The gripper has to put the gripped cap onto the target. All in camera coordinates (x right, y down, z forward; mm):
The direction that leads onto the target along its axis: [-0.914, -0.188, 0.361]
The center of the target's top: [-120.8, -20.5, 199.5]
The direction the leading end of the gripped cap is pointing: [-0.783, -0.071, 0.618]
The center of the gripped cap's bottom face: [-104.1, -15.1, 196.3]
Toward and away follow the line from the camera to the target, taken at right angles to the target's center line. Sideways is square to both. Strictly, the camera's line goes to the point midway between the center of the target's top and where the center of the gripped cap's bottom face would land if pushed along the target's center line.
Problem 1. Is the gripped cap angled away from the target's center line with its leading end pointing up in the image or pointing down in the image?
Down
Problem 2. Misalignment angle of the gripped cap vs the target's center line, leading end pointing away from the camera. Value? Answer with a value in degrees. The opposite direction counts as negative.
17.4
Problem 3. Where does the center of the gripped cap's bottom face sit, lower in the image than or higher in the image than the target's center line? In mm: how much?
Lower, 1.8 mm
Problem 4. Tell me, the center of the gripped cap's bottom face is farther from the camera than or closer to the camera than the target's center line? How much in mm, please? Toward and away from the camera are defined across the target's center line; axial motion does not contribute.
Farther, 3.4 mm
